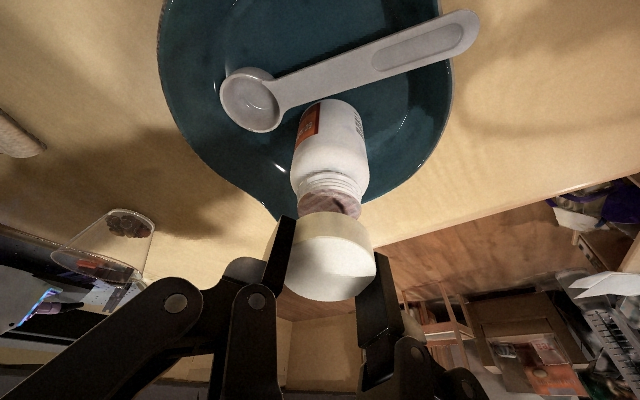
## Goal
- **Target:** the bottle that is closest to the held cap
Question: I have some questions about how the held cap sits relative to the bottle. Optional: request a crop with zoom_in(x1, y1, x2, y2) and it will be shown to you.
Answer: zoom_in(250, 140, 400, 290)
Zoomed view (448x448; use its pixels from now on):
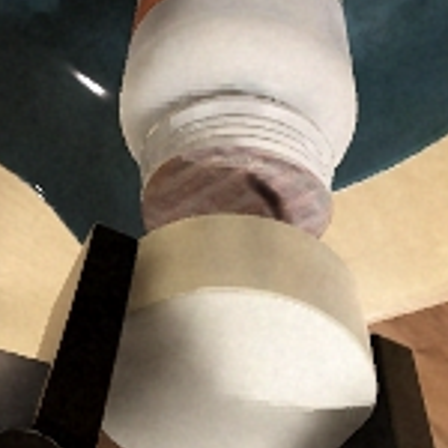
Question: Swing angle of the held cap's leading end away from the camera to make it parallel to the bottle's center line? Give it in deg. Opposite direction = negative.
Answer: -15
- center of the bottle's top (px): [233, 217]
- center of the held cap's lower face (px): [230, 317]
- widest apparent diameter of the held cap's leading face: 263 px
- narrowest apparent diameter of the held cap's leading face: 188 px
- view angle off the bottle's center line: 52 degrees
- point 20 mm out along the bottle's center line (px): [231, 309]
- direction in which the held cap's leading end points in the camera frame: [0.05, -0.56, 0.83]
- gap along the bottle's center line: 21.6 mm
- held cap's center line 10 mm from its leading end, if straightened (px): [229, 372]
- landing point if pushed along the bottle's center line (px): [232, 215]
